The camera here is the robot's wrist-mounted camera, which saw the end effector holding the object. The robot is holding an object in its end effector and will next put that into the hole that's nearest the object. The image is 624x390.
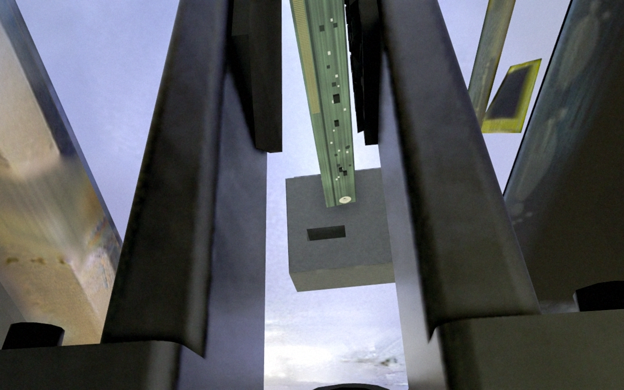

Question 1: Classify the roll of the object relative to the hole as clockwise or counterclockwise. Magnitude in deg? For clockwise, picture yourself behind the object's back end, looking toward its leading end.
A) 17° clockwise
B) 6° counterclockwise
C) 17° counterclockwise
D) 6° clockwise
B
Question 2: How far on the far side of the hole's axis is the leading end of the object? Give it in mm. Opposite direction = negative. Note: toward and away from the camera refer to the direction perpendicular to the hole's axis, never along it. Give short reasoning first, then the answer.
Leading end at (341, 203), hole at (326, 233)
Gap along the axis ≈ 23.6 mm
Pushed straight in, it lands at (344, 229)
Its miss has a component of 0.6 px away from the camera
Scale that way ≈ 2.06 px/mm
Offset = 0.6 / 2.06 = 0.3 mm
Answer: 0.3
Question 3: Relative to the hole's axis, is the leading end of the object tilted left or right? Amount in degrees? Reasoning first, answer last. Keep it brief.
Leading end at (341, 203)
50 mm back along its center line: (332, 125)
If it were straight, that would be at (331, 125)
The difference has a component of 0.7 px right
At about 3.26 px/mm, that's 0.7 / 3.26 = 0.2 mm
Its back end leans asin(0.2 / 50) = 0° that way
Answer: 0°
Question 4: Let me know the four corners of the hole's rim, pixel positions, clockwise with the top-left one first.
(306, 229), (344, 225), (345, 237), (307, 241)
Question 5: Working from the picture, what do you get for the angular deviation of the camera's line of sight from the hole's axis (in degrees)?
26
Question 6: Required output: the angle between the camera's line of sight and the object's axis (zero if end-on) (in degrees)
29
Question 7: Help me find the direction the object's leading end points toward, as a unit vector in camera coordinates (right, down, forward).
[0.11, 0.49, 0.86]
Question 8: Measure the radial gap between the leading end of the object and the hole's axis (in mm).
8.5
